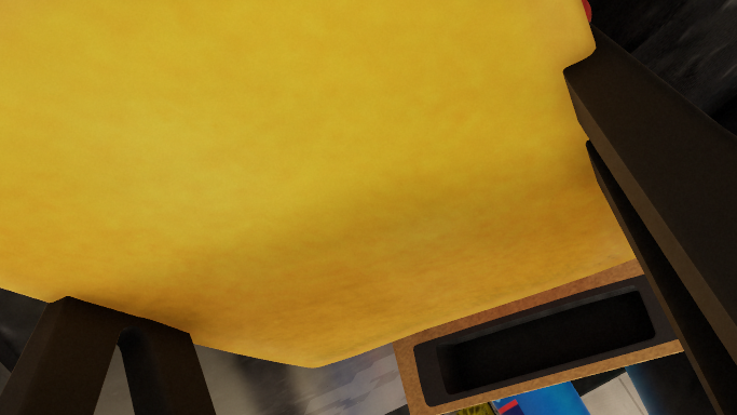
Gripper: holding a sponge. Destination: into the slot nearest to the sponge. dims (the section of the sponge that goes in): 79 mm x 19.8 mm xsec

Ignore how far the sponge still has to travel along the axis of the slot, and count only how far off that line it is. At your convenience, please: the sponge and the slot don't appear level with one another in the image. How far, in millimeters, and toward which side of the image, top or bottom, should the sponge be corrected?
Toward the bottom, 12.8 mm

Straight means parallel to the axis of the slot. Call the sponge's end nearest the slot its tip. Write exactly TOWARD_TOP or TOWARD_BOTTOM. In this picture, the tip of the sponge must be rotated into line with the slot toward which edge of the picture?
TOWARD_TOP

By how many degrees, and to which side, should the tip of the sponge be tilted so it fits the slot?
3° to the left

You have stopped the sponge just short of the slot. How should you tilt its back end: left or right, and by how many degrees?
Right, 3°

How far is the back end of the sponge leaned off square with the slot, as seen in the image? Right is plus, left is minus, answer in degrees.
-3°

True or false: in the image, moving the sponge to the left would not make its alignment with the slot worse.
True

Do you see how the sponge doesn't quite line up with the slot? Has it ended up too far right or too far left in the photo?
It's ended up too far right.

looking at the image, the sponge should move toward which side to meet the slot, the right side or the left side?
the left side
